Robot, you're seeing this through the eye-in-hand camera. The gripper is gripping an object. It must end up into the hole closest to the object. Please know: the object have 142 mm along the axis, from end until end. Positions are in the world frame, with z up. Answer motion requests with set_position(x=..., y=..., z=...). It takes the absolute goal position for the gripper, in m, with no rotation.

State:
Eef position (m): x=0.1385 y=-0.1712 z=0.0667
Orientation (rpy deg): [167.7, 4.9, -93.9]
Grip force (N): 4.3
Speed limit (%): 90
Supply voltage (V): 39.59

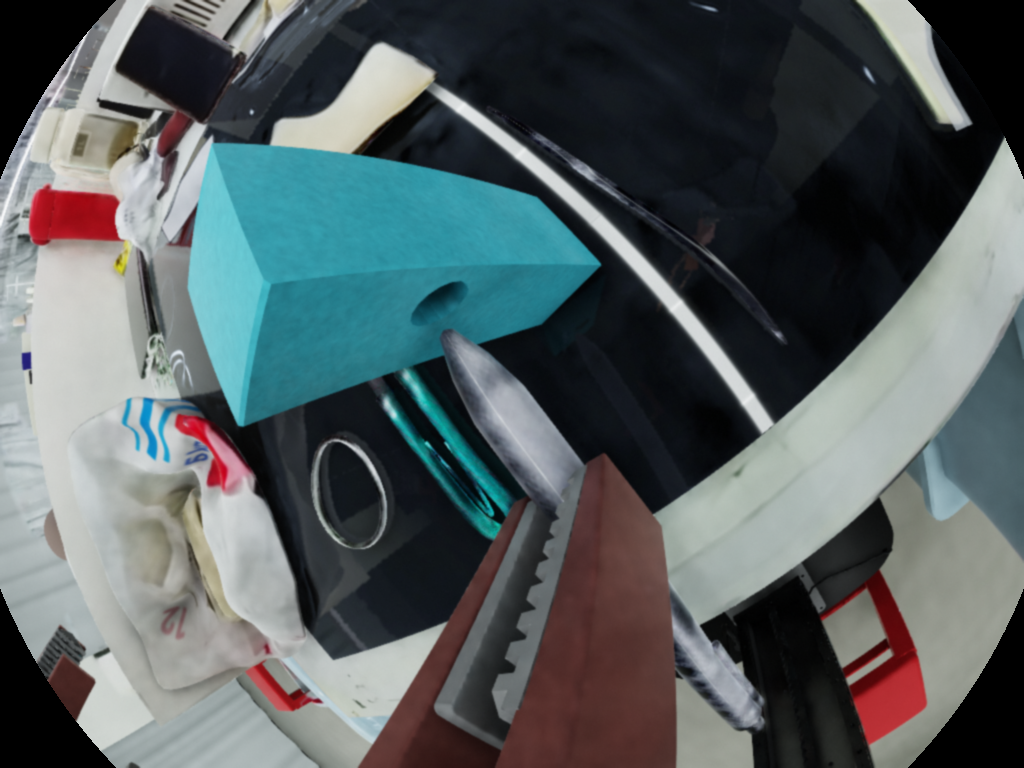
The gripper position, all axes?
x=0.1385 y=-0.1712 z=0.0667
